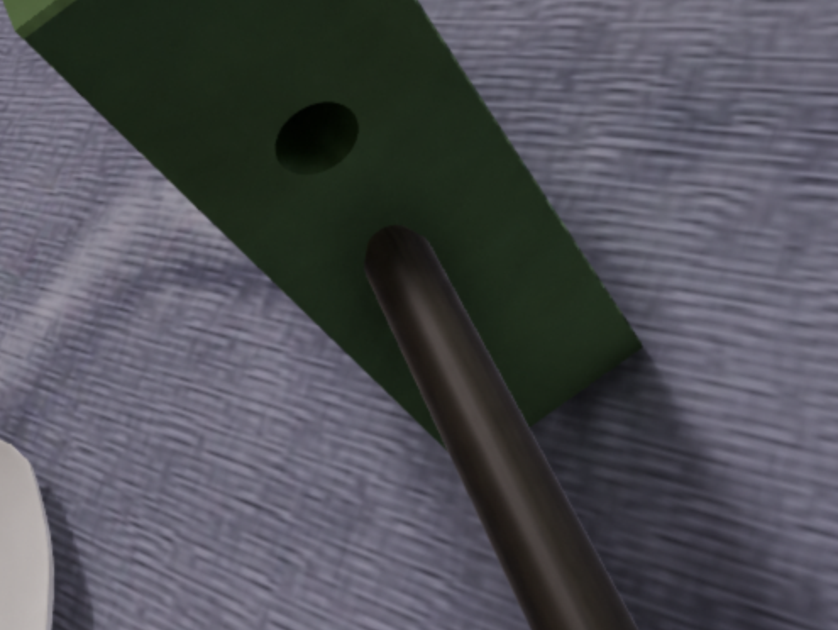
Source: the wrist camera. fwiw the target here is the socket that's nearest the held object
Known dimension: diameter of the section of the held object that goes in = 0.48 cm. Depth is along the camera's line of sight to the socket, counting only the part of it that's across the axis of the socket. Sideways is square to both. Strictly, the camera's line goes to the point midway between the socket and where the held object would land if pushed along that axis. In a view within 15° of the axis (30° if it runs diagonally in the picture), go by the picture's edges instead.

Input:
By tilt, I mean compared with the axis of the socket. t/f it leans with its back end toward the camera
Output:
true
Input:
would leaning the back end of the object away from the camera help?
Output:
yes
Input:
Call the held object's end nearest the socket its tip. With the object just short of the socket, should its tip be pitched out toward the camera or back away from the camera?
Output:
Out toward the camera
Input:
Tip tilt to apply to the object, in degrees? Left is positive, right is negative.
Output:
+4°
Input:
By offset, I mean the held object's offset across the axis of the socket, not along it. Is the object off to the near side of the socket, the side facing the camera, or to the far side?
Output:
far
